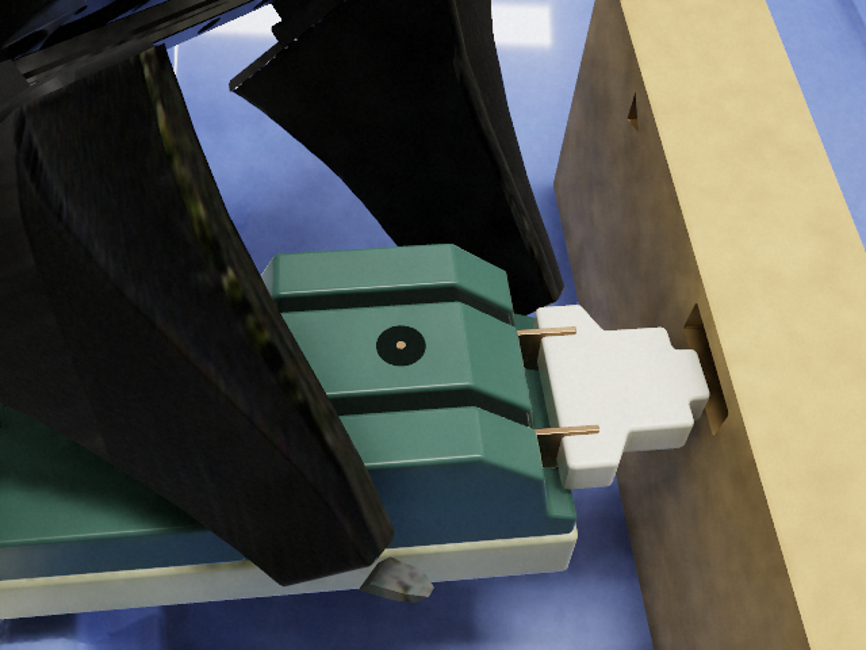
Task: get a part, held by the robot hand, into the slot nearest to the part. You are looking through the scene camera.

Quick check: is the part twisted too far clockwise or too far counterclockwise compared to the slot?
counterclockwise

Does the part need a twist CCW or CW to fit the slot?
It needs a 7.1° twist CW.

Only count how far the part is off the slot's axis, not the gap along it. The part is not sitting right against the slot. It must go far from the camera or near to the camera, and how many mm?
Near to the camera, by 2 mm.

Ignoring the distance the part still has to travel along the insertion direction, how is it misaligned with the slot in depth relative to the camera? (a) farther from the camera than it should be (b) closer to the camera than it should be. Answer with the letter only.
a

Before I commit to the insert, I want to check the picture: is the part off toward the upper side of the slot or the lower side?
It's off toward the lower side in the picture.

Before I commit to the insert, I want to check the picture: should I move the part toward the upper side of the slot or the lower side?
Move it toward the upper side in the picture.
